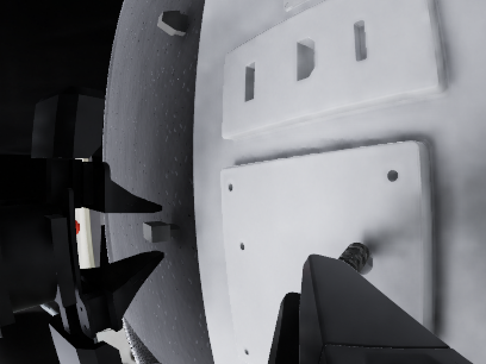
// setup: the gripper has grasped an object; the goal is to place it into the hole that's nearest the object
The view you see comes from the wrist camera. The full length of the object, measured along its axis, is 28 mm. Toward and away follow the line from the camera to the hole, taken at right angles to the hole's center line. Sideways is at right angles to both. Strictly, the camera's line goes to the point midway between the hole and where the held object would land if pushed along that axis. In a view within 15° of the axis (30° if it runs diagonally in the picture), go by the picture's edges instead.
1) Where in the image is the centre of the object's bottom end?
[358, 252]
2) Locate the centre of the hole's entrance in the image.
[361, 261]
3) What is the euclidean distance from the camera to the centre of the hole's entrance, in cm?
11.1 cm
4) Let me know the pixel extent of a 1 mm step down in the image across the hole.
2.9
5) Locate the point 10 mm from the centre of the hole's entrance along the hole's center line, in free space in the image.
[344, 268]
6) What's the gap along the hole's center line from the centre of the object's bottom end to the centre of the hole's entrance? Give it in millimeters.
3.2 mm
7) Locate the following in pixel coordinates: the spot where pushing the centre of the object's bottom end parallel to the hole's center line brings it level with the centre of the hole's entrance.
[363, 251]
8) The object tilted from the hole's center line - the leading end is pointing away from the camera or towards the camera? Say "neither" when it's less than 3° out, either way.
Away
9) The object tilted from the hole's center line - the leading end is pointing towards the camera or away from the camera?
Away
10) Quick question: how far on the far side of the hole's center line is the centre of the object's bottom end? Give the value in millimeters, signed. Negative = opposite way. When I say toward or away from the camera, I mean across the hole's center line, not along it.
-2.2
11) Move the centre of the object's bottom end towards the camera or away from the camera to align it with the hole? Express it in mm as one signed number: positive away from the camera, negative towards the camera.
2.2
